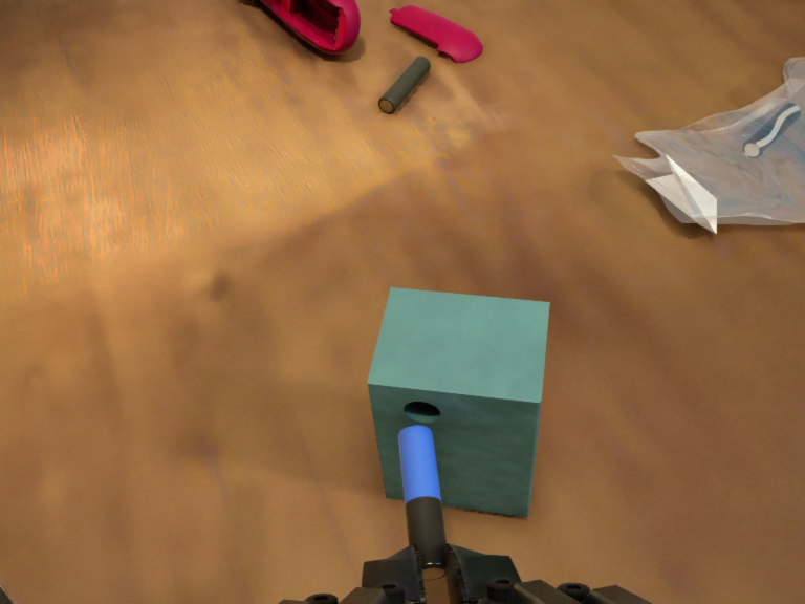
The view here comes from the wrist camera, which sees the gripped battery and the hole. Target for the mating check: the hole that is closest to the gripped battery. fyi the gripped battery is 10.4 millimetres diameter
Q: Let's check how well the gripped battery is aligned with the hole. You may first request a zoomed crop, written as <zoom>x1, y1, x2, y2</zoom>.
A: <zoom>320, 330, 510, 520</zoom>
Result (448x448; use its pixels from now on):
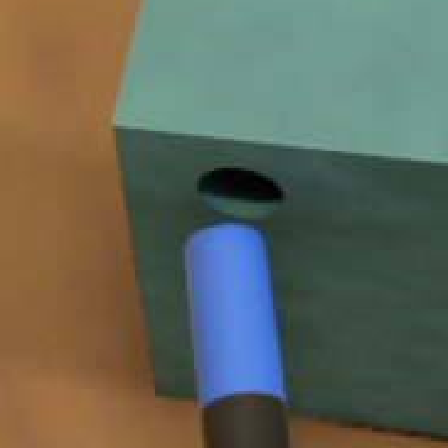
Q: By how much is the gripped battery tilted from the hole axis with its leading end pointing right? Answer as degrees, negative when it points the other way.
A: -15.2
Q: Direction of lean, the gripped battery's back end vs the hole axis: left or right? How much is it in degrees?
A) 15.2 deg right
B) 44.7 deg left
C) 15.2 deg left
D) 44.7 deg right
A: A
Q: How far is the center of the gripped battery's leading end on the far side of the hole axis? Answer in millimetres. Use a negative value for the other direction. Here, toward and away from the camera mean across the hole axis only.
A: 3.0
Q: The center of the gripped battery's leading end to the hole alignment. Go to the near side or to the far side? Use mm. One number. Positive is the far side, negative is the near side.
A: -3.0
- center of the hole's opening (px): (240, 193)
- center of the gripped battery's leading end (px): (223, 236)
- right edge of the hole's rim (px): (284, 202)
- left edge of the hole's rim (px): (197, 184)
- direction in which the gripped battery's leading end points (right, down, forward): [-0.09, -0.76, 0.65]
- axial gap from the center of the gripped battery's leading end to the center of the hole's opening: 5.0 mm
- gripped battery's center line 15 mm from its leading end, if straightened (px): (203, 341)
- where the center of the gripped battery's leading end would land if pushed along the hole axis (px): (230, 204)
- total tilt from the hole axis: 15.2 deg
